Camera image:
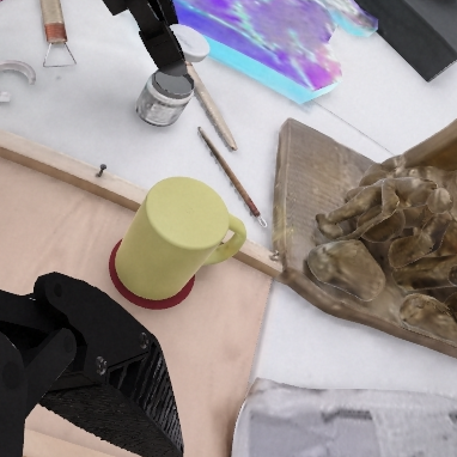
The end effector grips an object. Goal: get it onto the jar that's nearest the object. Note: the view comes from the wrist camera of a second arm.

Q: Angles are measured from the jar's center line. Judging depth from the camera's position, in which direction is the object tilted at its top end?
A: Away from the camera's position

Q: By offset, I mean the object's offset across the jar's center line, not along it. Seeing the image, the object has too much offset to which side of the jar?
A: The left

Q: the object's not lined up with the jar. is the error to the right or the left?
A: to the left

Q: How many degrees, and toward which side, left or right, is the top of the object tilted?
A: 7.0 degrees, right

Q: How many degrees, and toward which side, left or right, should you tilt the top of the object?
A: 7.0 degrees, left

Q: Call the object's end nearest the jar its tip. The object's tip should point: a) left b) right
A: b

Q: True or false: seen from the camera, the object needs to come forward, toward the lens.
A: True

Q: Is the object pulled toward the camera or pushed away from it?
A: pushed

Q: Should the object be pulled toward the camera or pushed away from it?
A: pulled
